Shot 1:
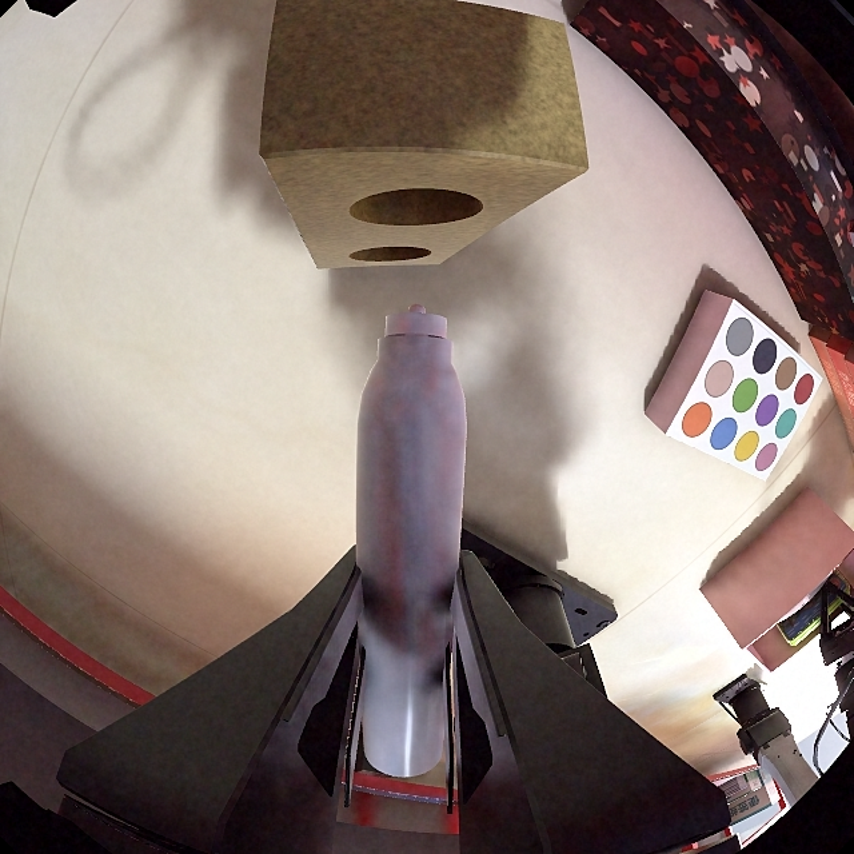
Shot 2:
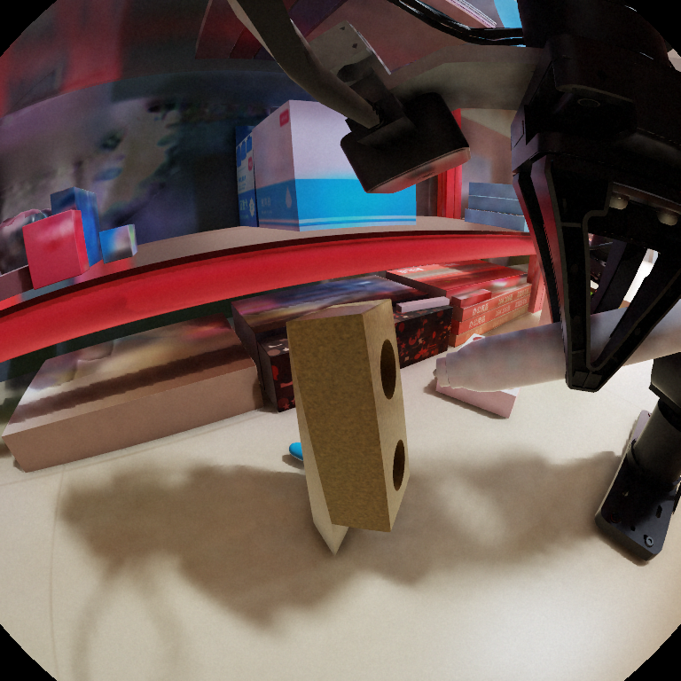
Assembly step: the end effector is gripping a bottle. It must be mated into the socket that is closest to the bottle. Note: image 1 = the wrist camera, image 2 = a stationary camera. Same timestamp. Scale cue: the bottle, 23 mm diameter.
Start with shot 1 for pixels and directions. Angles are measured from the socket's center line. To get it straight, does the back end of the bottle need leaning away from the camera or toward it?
Away from the camera
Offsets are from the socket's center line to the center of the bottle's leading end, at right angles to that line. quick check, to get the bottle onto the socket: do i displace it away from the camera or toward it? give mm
toward the camera, 3 mm
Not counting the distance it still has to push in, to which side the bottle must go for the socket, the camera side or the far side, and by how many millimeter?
To the camera side, 3 mm.
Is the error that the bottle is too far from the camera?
Yes
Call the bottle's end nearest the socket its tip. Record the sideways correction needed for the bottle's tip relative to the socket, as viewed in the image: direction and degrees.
Left, 4°
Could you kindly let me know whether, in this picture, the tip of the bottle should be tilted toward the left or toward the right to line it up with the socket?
The tip should be tilted toward the left.
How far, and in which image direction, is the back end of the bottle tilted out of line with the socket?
4° to the left
